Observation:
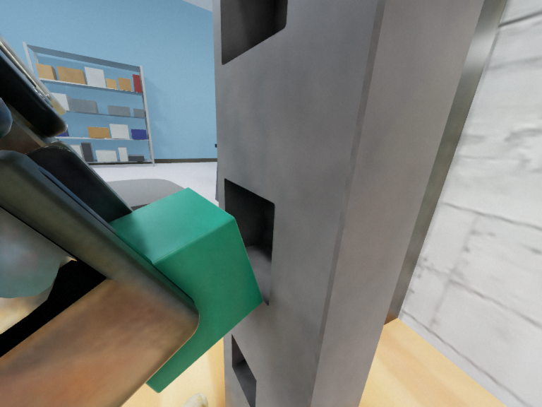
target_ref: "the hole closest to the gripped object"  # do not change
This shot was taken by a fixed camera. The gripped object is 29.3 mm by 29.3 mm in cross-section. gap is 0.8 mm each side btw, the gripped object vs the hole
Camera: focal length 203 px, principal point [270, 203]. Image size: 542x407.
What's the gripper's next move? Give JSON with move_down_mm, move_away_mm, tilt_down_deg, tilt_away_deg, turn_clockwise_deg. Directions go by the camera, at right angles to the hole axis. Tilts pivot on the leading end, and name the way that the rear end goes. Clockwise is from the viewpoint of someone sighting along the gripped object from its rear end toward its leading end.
{"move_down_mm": -0.1, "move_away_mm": 0.3, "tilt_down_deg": -18, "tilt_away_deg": -5, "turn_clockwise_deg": -1}
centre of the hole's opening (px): [244, 235]
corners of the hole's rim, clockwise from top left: [224, 177], [275, 203], [268, 306], [225, 253]
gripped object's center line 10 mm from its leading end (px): [193, 260]
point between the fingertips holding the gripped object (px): [137, 309]
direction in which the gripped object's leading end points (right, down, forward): [0.75, -0.45, 0.48]
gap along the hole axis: 6.6 mm
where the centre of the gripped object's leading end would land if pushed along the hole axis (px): [244, 235]
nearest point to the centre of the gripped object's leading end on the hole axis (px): [224, 240]
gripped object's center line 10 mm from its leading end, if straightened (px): [189, 249]
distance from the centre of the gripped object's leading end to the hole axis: 0.3 mm
